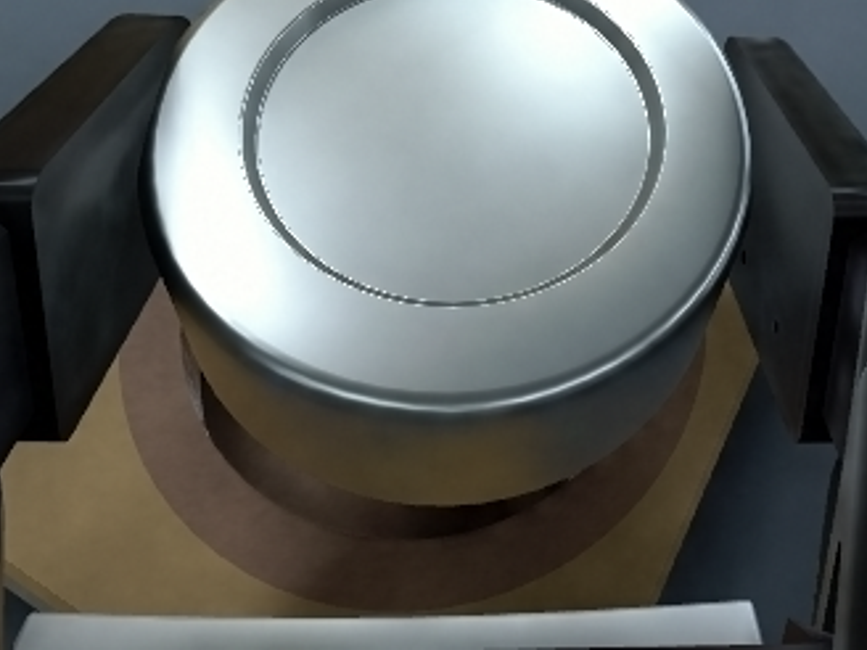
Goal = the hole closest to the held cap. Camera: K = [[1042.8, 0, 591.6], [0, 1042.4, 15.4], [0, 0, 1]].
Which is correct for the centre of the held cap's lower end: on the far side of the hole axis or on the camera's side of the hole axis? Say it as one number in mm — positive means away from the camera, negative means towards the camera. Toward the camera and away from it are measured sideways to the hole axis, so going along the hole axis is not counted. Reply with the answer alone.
-5
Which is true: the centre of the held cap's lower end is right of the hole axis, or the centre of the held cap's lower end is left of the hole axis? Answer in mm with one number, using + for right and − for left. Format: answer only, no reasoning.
4
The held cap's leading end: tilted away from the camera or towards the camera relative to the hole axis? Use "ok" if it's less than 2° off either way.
ok
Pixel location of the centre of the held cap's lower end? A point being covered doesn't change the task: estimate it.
(456, 231)
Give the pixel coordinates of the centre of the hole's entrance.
(424, 291)
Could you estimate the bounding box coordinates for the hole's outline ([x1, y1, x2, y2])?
[182, 107, 651, 539]
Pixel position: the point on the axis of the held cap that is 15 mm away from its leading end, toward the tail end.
(458, 153)
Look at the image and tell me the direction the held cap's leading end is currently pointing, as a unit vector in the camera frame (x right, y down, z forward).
[-0.11, 0.66, 0.74]
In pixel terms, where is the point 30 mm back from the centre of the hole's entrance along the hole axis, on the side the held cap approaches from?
(419, 155)
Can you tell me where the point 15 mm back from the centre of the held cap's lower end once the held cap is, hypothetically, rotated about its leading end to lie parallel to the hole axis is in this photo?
(457, 151)
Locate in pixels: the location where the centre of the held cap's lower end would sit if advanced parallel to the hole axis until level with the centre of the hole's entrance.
(455, 324)
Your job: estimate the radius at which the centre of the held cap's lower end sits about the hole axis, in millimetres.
6
